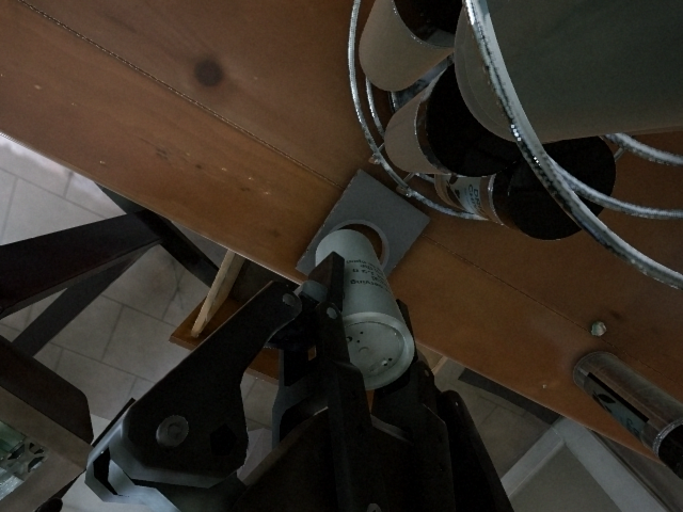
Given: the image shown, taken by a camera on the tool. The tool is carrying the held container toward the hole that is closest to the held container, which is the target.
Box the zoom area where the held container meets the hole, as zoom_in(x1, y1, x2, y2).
zoom_in(240, 190, 500, 450)
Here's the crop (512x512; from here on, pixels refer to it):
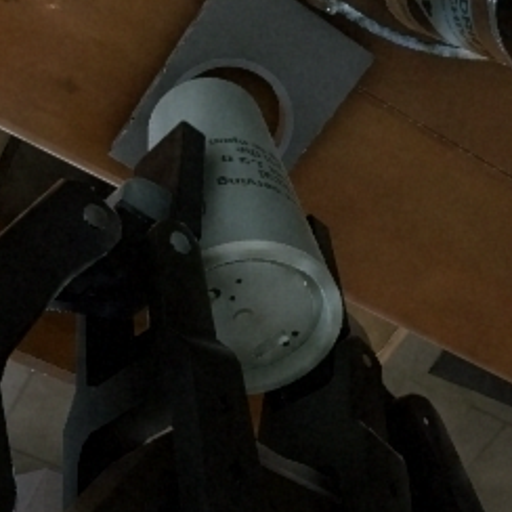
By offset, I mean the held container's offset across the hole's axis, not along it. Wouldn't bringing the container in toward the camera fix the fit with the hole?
No
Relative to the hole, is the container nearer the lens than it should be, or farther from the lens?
Nearer
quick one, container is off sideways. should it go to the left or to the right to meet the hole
to the right
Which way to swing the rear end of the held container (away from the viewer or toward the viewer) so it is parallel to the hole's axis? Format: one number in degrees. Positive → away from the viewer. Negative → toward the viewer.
-9
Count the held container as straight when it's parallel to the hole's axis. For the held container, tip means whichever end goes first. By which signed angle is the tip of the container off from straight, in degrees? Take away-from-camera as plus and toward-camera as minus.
-9°
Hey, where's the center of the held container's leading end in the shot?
(205, 129)
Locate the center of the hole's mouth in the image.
(227, 123)
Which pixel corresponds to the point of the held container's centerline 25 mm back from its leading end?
(213, 164)
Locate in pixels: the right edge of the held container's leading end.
(261, 115)
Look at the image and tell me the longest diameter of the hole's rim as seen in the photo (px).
117
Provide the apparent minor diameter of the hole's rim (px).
111
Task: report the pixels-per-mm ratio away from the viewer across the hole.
2.5
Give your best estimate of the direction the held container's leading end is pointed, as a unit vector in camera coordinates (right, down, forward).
[-0.08, -0.44, 0.89]
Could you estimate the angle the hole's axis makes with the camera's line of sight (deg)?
18
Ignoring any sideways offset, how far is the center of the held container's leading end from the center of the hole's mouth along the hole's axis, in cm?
Can't tell exactly at this size: roughly 0.00 to 2.30 cm. A closer look would help.
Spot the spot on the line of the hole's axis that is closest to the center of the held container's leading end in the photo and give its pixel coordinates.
(231, 135)
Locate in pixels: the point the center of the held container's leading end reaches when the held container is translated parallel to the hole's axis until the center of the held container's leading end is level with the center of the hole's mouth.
(203, 117)
